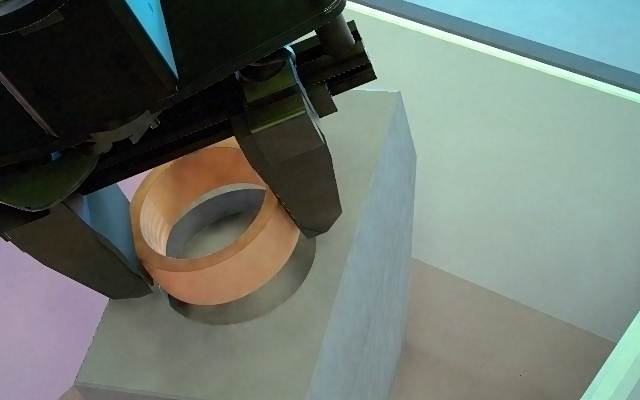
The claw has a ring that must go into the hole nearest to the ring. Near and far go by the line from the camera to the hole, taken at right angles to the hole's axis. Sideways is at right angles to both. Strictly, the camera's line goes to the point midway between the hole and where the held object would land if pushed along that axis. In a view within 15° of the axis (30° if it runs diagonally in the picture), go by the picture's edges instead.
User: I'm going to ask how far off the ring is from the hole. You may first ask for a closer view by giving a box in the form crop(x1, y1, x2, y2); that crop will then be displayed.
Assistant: crop(70, 100, 360, 390)
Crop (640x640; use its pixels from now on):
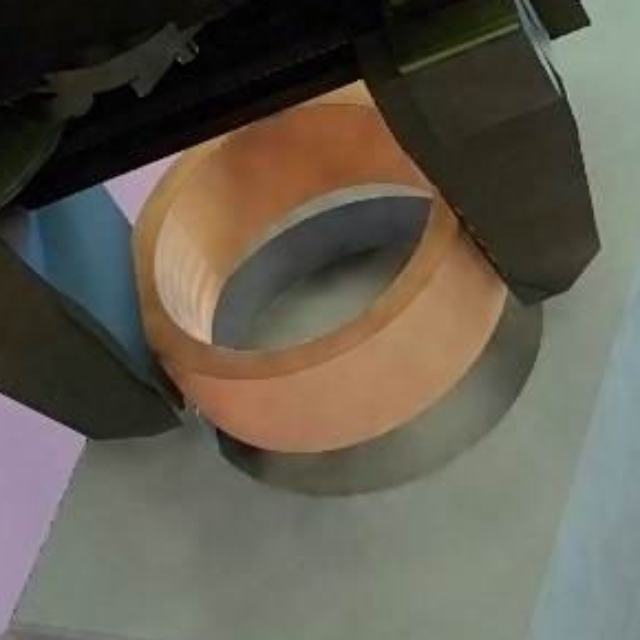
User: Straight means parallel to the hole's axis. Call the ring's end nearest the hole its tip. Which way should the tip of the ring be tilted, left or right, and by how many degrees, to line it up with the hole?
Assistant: Left, 5.8 degrees
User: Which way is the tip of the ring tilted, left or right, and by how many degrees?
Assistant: Right, 5.8 degrees
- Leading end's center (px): (343, 300)
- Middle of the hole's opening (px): (365, 340)
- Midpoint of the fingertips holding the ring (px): (335, 284)
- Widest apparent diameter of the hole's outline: 367 px
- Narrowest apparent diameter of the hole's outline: 281 px
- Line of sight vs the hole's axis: 39.4°
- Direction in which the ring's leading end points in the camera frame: [0.32, 0.58, 0.75]
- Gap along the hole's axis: 7.5 mm
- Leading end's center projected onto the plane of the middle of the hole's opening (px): (362, 339)
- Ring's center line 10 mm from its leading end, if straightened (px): (318, 247)
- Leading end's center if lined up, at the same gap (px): (347, 301)
